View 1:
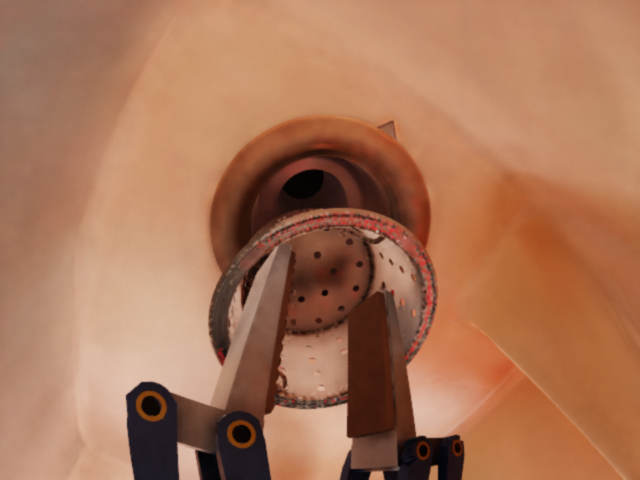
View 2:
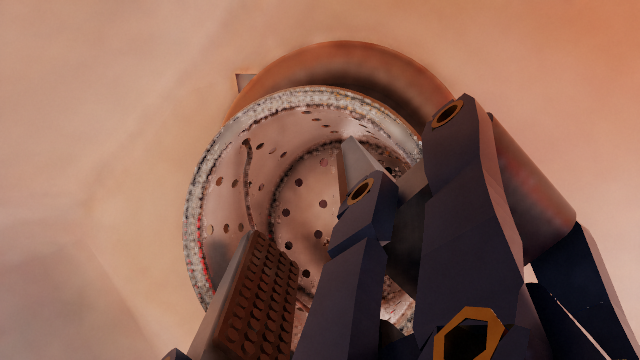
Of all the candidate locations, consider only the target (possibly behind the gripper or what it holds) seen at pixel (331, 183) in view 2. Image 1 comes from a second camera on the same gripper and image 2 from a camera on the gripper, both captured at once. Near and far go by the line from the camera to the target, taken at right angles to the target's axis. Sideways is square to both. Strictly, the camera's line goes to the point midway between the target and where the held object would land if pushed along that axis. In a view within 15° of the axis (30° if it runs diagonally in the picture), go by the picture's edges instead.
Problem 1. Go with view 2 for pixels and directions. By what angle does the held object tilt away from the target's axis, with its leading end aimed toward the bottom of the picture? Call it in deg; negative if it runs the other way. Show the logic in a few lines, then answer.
Leading end at (346, 223)
30 mm back along its center line: (317, 227)
If it were straight, that would be at (320, 239)
The difference has a component of 12.4 px toward the top of the picture
At about 3.39 px/mm, that's 12.4 / 3.39 = 3.7 mm
Its rear end leans asin(3.7 / 30) = 7° that way, so its leading end points toward the bottom of the picture
Final answer: 7
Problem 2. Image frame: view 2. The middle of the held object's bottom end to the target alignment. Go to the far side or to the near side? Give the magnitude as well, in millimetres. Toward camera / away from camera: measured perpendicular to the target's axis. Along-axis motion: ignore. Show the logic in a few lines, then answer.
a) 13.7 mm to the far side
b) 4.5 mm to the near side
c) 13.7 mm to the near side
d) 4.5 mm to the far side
View 2: leading end at (346, 223), target at (331, 183)
View 1: leading end at (308, 277), target at (326, 235)
Let g be the gap along the axis, d the offset away from view 2's camera, and s the offset downward in view 2
s ≈ 16.5 mm
In view 2 it looks -2.2 mm out along the axis: 0.3 g + 0.94 d - 0.15 s = -2.2
In view 1 it looks 14.2 mm out along the axis: 0.38 g - 0.88 d + 0.27 s = 14.2
Solving: g = 15.1 mm, d = -4.5 mm
Final answer: d
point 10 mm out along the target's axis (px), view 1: (329, 243)
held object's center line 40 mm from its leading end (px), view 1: (332, 327)
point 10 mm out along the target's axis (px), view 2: (323, 184)
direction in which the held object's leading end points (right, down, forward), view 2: [0.35, 0.06, 0.94]
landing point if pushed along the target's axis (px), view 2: (356, 218)
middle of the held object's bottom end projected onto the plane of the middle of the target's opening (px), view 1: (306, 262)
